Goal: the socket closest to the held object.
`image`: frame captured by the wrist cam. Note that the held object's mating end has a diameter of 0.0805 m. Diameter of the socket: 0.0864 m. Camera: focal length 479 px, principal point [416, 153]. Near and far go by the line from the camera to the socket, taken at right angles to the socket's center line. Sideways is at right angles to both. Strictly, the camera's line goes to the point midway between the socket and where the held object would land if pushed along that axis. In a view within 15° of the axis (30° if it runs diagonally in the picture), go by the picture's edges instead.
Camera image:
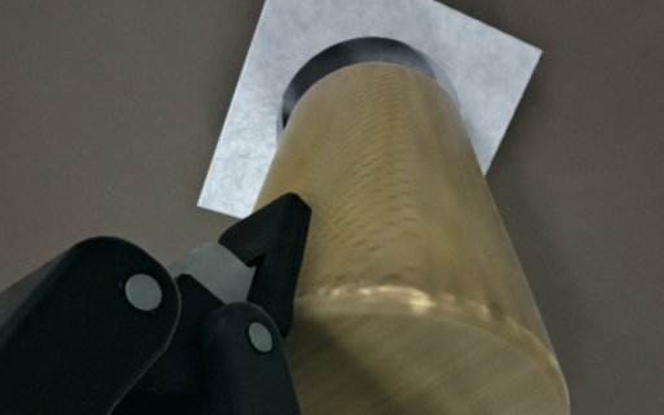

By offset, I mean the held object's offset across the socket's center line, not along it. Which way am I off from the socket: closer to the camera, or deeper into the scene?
Deeper into the scene.
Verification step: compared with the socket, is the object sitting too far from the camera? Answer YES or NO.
YES
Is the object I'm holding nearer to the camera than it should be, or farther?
It's farther than it should be.
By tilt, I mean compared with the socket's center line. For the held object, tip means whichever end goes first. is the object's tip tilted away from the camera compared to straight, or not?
no
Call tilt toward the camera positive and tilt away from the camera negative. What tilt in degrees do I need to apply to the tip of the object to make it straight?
-8.4°
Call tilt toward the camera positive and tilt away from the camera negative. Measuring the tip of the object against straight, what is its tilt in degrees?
+8.4°
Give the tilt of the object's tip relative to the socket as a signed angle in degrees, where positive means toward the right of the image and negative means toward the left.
+10.1°
